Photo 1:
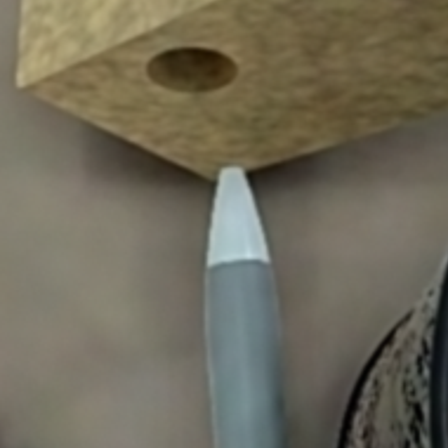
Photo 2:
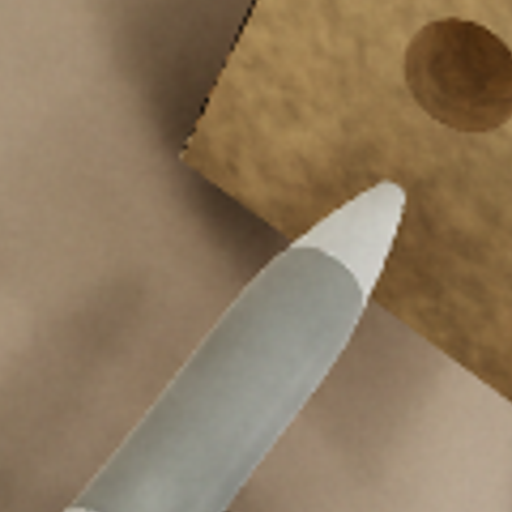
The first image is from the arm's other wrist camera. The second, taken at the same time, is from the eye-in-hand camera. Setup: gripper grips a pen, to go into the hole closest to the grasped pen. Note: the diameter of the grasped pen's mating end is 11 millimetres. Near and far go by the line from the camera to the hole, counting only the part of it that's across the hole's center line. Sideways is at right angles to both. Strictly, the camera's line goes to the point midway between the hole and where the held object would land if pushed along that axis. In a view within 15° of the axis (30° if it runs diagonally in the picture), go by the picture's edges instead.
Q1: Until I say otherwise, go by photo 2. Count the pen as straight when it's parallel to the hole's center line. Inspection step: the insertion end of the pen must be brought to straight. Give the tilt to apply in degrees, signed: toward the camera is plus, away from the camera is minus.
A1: -5°
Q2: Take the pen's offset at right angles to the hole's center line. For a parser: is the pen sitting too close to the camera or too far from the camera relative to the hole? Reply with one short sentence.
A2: It is too far from the camera.
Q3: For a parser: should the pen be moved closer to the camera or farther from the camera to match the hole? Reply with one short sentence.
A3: It should be moved closer to the camera.
